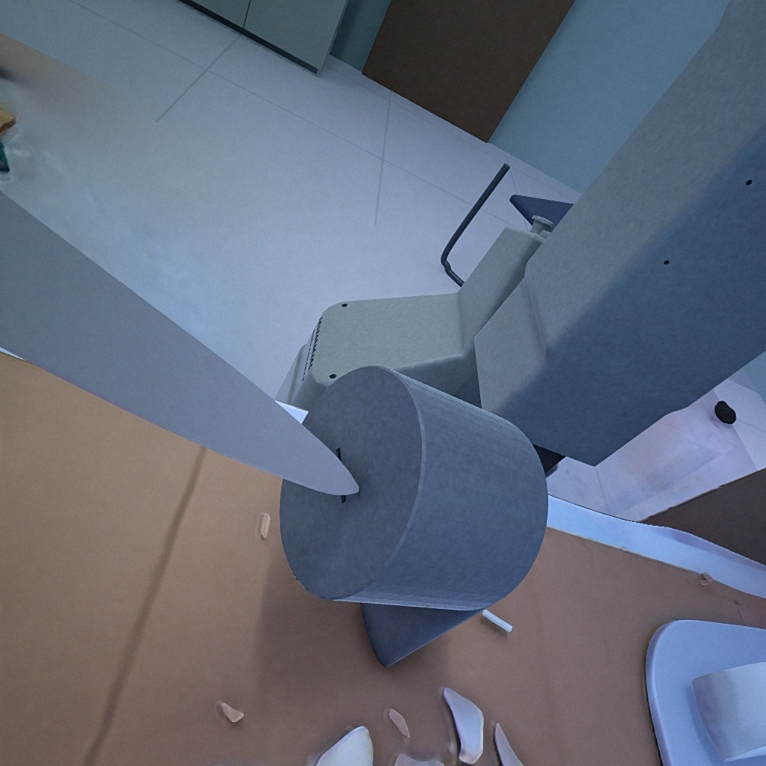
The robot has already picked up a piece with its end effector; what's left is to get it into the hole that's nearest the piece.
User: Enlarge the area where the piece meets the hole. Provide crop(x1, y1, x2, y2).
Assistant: crop(180, 330, 460, 610)
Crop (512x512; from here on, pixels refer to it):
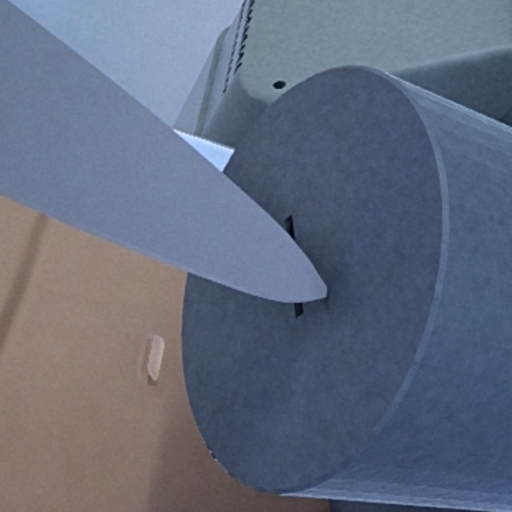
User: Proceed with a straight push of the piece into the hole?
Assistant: Not yet. Tilt the piece's back end 11.3 deg down in the image and 17.7 deg away from the camera, pivoting on its leading end. Move the piece 2.8 mm up in the image and 9.6 mm away from the camera. Then push it straight in.
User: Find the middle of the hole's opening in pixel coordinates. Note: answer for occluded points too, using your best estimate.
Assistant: (293, 264)
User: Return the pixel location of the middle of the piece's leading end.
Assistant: (324, 292)
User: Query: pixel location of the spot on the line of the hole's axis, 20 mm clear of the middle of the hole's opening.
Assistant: (178, 235)
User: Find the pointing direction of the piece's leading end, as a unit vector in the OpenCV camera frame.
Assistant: [0.47, 0.47, 0.75]
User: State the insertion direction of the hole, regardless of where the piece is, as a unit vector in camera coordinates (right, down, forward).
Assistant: [0.75, 0.31, 0.59]
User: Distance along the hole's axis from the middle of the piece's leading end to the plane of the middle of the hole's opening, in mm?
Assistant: 0.5 mm
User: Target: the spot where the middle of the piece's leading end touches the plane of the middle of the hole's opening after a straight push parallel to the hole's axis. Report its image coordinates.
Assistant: (326, 292)
